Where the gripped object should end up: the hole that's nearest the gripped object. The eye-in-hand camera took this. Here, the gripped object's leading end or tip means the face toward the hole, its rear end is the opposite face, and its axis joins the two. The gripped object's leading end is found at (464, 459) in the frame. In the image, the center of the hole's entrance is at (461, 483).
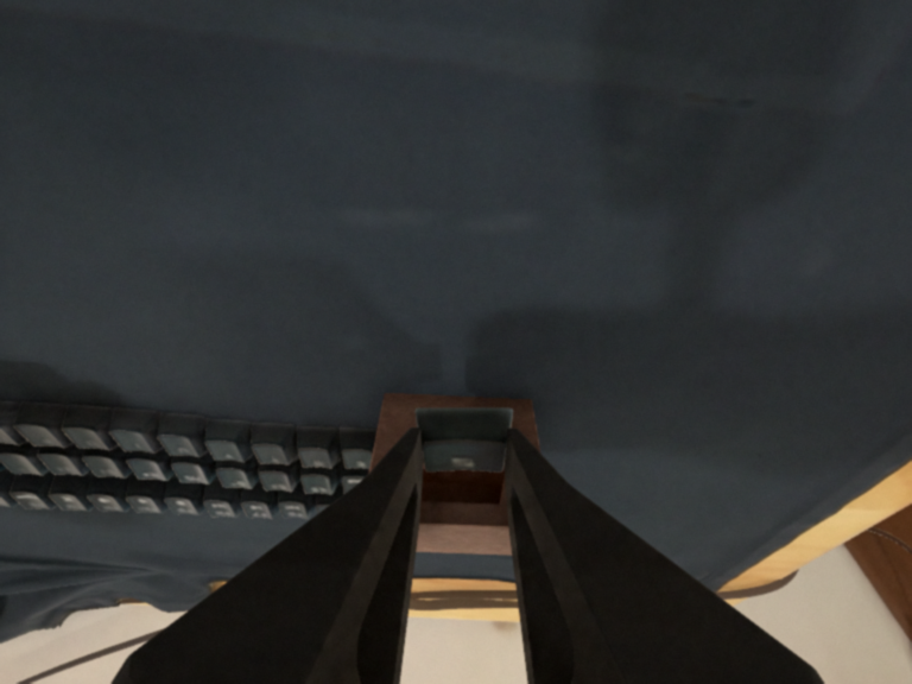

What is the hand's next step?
Swing the gripped object's rear end 4.2° to the right and 3.4° nearer to the camera, pivoting on its leading end. Then push it straight in.
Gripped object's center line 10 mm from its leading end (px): (464, 438)
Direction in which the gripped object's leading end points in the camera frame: [0.01, 0.80, 0.60]
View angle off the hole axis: 29.6°
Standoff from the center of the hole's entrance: 13.0 mm
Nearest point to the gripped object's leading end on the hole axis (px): (464, 461)
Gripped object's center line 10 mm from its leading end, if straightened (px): (466, 440)
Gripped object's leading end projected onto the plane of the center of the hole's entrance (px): (461, 482)
